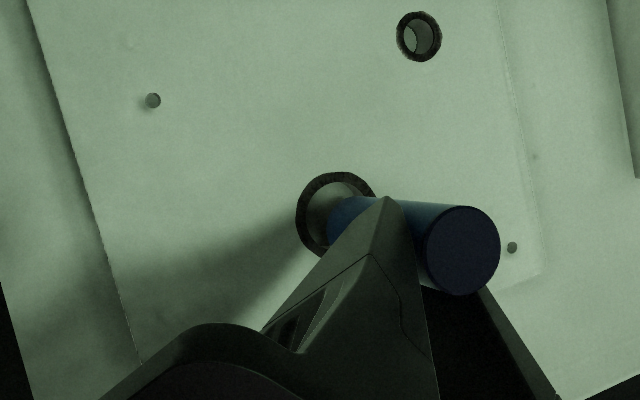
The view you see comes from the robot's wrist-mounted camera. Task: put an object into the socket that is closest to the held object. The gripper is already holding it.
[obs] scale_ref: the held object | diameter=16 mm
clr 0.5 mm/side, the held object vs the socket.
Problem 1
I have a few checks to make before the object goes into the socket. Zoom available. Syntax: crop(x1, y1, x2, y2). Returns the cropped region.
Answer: crop(230, 100, 480, 350)
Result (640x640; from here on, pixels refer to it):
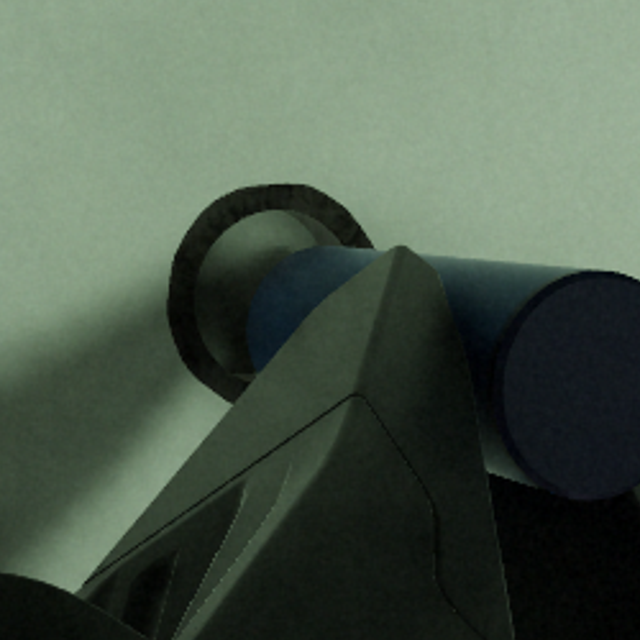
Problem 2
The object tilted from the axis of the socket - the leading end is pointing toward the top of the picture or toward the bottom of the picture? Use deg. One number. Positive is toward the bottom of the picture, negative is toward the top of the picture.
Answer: 3
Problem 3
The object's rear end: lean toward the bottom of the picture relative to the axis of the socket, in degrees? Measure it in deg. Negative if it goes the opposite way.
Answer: -3
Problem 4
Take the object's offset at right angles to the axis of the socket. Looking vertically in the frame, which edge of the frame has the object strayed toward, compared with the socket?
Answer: The bottom edge
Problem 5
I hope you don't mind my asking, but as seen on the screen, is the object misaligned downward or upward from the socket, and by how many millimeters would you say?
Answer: Downward, 1.4 mm
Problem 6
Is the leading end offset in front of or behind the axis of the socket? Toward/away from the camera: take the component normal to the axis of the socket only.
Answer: behind
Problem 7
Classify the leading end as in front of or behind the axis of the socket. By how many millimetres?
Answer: behind, 4.5 mm
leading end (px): (322, 328)
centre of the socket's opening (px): (278, 298)
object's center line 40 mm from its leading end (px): (531, 372)
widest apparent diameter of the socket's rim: 178 px
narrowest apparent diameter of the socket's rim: 163 px
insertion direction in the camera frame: [-0.33, -0.09, 0.94]
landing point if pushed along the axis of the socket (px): (314, 325)
